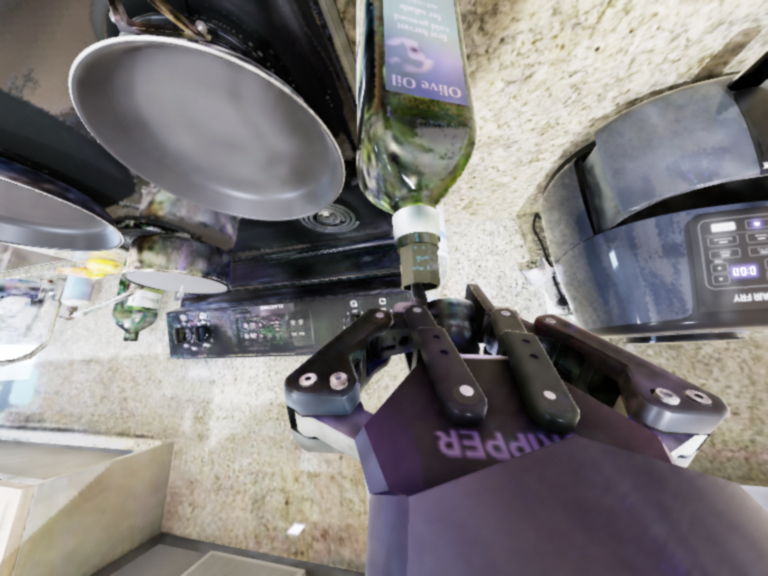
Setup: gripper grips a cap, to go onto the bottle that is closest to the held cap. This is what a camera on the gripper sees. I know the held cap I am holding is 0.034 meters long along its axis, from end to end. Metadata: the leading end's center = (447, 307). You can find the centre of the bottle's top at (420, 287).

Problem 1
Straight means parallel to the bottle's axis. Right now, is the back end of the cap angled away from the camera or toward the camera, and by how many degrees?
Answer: Toward the camera, 11 degrees
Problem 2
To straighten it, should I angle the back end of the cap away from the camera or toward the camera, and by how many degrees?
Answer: Away from the camera, 11 degrees
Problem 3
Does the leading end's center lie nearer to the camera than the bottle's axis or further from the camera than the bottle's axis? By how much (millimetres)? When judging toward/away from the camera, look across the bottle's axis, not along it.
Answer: Hard to tell from this view: somewhere between 11.0 mm nearer and 0.0 mm. A closer look or another angle would help.
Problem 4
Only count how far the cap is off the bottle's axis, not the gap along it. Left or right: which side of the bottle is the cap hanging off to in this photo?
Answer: right
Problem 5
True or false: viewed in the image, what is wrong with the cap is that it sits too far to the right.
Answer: True
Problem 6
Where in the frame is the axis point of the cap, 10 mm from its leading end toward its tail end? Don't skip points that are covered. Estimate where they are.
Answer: (449, 323)
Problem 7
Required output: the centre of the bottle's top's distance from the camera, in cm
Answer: 16.6 cm
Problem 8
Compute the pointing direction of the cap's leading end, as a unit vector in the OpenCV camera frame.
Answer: [0.04, -0.90, 0.43]
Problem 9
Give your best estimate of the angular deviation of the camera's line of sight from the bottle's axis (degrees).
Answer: 76
